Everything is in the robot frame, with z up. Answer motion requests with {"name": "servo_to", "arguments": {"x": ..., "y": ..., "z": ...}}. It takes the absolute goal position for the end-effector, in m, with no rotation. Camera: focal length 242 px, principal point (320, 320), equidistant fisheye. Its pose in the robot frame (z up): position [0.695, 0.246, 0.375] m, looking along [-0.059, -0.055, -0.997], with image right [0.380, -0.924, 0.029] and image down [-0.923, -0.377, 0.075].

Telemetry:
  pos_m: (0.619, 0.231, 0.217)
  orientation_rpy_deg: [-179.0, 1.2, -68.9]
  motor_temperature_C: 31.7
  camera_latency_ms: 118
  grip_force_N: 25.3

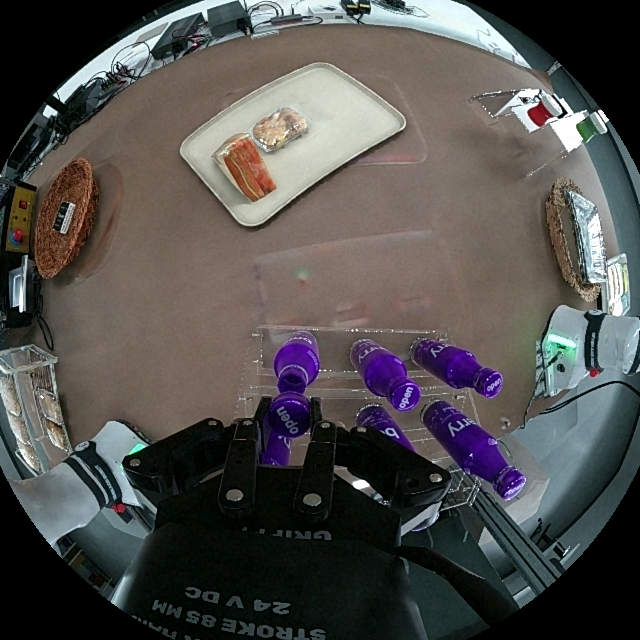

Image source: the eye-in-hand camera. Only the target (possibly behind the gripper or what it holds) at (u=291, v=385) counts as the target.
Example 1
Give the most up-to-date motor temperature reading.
31.7 C
